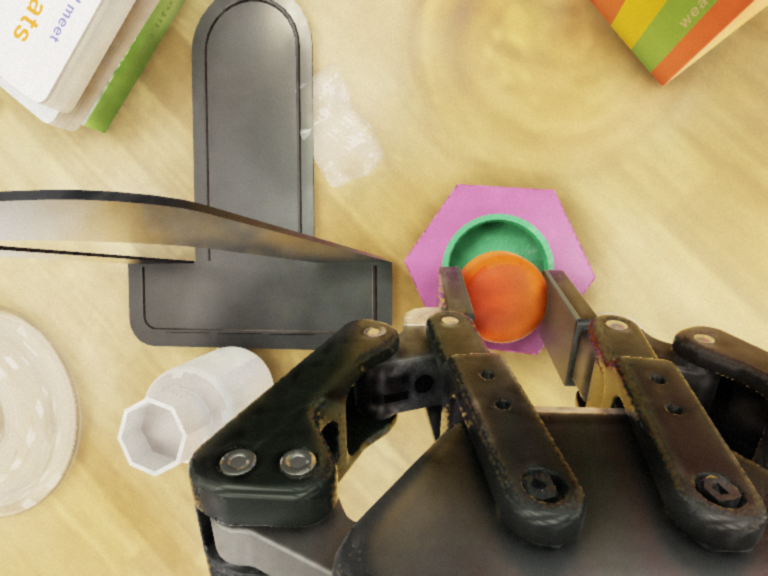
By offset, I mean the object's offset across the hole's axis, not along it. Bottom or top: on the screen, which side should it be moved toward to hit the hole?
top
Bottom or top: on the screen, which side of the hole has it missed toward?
bottom
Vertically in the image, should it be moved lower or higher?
Higher
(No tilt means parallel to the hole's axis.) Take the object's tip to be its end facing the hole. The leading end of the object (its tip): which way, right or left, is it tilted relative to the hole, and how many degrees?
Left, 10°
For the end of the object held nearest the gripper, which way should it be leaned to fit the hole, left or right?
left
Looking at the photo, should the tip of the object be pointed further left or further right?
It should be pointed further right.
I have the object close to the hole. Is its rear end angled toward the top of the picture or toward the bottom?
Bottom
